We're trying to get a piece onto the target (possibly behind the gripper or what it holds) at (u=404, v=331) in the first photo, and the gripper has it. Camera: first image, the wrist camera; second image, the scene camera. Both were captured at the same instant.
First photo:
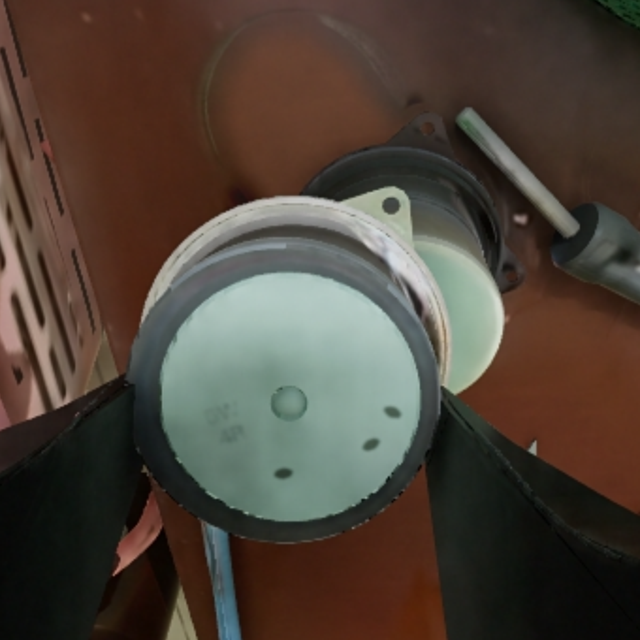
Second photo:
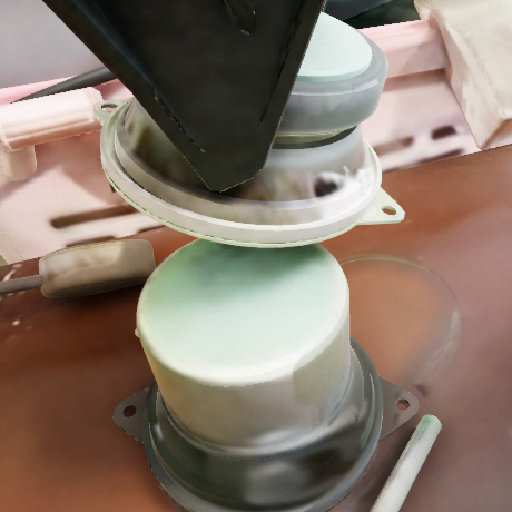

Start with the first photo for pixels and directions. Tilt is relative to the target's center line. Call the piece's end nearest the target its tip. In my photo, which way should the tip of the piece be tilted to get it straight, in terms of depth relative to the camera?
Toward the camera
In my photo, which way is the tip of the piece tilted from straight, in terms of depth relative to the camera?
Away from the camera
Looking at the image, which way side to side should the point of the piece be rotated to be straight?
Right
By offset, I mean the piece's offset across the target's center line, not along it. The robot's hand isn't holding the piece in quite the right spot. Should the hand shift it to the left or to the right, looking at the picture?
It should shift it to the right.
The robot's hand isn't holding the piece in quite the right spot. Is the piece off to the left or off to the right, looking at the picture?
It's off to the left.
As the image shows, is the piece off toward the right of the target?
No
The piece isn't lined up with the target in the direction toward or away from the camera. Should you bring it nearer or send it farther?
Farther
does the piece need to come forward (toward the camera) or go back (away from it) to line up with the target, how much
back, 8.4 mm
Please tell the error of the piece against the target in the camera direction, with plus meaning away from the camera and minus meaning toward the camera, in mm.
-8.4 mm
